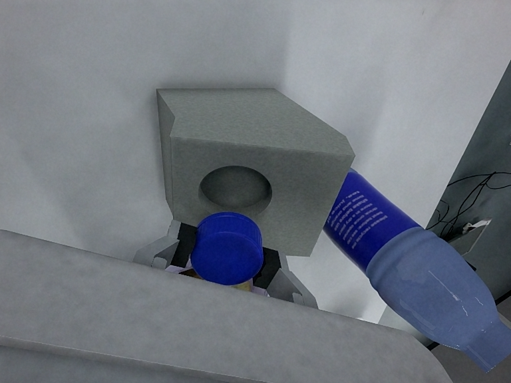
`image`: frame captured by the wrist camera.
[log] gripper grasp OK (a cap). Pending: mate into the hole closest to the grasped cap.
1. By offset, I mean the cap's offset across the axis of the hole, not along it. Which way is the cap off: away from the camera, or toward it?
away
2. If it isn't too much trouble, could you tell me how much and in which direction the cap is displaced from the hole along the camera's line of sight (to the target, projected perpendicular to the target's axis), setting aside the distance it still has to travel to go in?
16.9 mm away from the camera
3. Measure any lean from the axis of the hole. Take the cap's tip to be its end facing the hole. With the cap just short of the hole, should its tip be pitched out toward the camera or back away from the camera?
Out toward the camera
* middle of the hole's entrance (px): (235, 195)
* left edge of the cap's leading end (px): (192, 239)
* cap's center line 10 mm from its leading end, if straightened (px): (227, 253)
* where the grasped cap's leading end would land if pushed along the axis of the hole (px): (228, 214)
